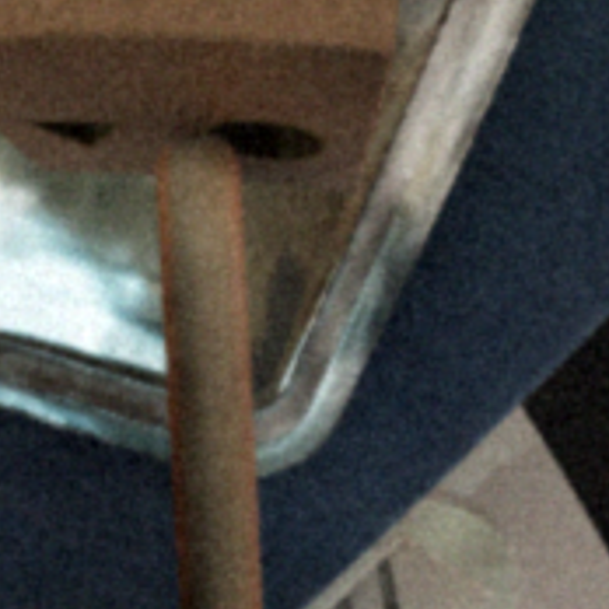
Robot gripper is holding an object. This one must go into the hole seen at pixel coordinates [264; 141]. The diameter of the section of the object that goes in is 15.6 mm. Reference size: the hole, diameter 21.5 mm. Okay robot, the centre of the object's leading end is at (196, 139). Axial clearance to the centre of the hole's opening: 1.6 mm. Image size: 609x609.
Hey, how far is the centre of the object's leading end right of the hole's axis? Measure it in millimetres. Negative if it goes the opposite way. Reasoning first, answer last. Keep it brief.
Leading end at (196, 139), hole at (264, 141)
Gap along the axis ≈ 1.6 mm
Pushed straight in, it lands at (197, 132)
Its miss has a component of 68.2 px left
Scale that way ≈ 5.28 px/mm
Offset = 68.2 / 5.28 = 12.9 mm
Answer: -12.9
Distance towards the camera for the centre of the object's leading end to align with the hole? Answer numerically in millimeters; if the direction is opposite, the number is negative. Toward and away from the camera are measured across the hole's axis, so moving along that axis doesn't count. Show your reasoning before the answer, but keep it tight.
Leading end at (196, 139), hole at (264, 141)
Gap along the axis ≈ 1.6 mm
Pushed straight in, it lands at (197, 132)
Its miss has a component of 1.0 px towards the camera
Scale that way ≈ 1.65 px/mm
Offset = 1.0 / 1.65 = 0.6 mm
Answer: -0.6
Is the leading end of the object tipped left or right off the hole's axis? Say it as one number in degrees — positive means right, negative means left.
-10
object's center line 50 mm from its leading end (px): (209, 398)
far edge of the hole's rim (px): (260, 157)
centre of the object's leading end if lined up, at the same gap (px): (263, 148)
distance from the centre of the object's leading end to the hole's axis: 12.9 mm
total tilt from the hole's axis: 10 degrees
